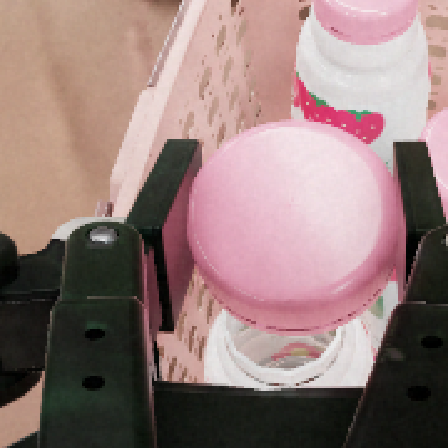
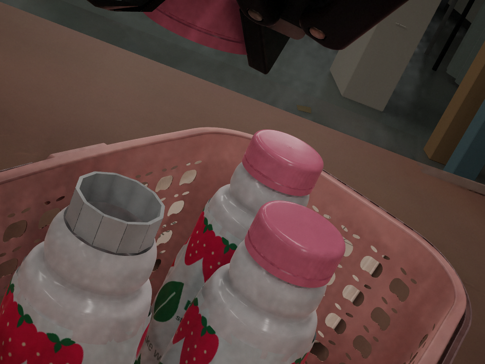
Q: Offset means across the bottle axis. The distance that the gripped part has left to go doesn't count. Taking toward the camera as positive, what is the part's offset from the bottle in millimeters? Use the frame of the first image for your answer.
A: 6.9 mm
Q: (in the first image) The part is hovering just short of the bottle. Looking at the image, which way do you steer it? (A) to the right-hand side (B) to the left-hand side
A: B
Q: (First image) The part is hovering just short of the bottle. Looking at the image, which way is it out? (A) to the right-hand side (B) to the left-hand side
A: A
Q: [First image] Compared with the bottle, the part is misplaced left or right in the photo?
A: Right
